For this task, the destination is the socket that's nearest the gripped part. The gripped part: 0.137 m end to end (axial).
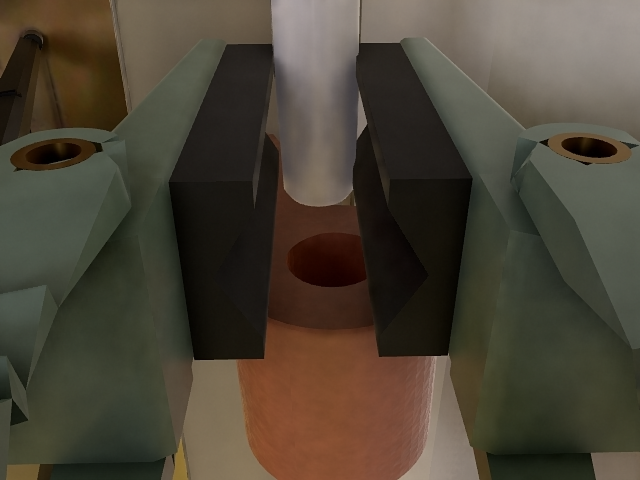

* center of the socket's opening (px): (334, 258)
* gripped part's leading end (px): (319, 192)
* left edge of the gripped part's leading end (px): (284, 193)
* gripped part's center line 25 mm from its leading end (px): (316, 45)
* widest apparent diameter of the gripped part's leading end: 69 px
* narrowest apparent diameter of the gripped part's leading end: 33 px
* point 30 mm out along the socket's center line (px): (331, 96)
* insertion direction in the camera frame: [0.03, 0.84, 0.54]
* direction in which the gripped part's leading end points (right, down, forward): [0.02, 0.84, 0.54]
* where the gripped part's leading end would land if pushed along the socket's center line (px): (321, 250)
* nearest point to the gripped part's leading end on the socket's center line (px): (333, 199)
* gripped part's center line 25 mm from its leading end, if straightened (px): (314, 45)

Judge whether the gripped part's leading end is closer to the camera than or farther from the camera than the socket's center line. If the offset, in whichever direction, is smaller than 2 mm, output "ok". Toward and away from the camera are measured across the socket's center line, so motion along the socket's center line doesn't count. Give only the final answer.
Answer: farther

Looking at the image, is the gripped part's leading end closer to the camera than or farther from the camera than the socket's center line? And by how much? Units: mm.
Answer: farther, 2.7 mm
